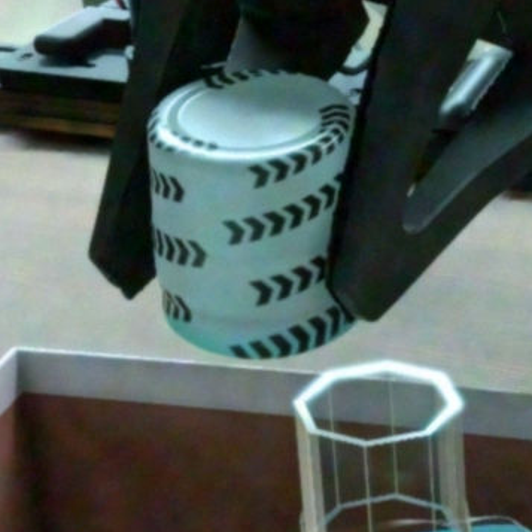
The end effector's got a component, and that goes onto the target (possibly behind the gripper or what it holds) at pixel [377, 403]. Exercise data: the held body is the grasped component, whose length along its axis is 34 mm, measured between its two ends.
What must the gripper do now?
Swing the component's top 7° away from the camera, pivoting on its leading end. Shift the component 16.2 mm right and 4.8 mm towards the camera. Then push it straight on.

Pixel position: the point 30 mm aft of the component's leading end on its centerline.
(253, 135)

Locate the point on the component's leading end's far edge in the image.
(264, 250)

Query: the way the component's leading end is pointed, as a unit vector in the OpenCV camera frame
[0.04, 0.84, 0.53]

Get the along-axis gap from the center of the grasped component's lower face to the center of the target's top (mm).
16.5 mm

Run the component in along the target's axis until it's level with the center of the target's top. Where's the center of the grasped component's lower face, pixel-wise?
(275, 396)

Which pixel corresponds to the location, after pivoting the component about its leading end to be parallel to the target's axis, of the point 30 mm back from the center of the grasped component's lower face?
(250, 125)
